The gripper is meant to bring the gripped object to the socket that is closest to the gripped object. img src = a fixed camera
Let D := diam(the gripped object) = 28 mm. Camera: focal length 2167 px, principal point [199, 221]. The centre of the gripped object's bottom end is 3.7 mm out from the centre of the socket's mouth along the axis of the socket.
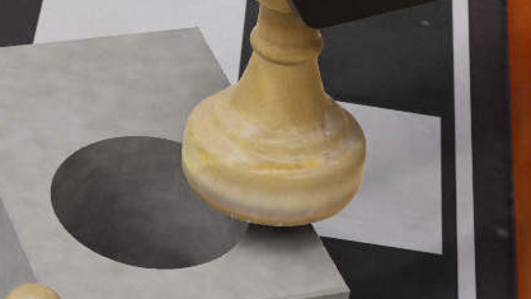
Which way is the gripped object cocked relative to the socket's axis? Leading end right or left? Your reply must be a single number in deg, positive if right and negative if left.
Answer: 4
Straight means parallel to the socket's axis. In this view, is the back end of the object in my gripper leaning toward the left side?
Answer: Yes
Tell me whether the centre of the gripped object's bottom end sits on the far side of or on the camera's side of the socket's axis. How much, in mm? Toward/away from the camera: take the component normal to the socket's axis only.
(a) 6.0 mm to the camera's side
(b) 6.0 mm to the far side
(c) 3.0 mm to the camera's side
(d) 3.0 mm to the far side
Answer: b
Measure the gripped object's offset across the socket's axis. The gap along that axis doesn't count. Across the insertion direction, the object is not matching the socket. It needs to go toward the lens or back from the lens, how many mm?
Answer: Toward the lens, 6.0 mm.
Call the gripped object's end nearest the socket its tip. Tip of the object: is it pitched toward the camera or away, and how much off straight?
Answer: Toward, 7°
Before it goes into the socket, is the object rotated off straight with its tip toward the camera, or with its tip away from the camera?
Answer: It's rotated with its tip toward the camera.
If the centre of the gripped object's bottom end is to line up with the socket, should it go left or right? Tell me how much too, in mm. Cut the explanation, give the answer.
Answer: 17.4 mm left
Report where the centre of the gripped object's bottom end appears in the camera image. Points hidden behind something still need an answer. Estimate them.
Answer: [270, 179]
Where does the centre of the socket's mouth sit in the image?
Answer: [150, 200]
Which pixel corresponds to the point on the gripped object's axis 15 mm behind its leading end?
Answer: [280, 95]
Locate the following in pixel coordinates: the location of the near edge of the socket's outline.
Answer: [135, 266]
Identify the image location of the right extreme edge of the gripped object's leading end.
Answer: [359, 190]
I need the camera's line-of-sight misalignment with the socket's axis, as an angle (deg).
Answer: 50
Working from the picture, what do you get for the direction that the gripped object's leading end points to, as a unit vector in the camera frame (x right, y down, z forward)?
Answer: [-0.08, 0.83, 0.56]
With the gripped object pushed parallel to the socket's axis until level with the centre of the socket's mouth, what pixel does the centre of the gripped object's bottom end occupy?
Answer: [266, 197]
